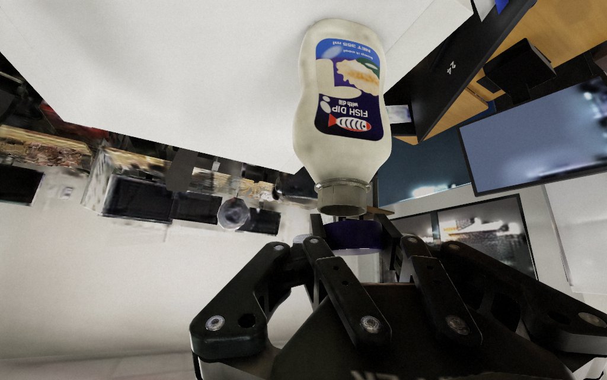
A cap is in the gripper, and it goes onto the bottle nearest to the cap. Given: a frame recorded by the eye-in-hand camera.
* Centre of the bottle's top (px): [341, 211]
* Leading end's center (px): [349, 226]
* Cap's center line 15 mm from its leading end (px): [351, 249]
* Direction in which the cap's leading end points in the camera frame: [-0.01, -0.93, 0.36]
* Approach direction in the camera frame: [0.07, -0.94, 0.33]
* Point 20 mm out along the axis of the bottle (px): [341, 239]
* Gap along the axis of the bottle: 12.0 mm
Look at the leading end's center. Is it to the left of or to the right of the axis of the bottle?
Right
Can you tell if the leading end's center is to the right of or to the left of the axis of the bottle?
Right
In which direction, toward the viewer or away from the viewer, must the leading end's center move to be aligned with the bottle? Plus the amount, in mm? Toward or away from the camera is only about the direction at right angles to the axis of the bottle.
Hard to tell from this view: probably between 3.0 mm toward and 9.0 mm away. A closer look or another angle would help.
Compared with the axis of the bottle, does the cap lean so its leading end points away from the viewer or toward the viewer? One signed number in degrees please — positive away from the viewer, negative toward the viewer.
+1
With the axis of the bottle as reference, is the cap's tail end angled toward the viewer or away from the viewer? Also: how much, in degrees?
Toward, 1 deg
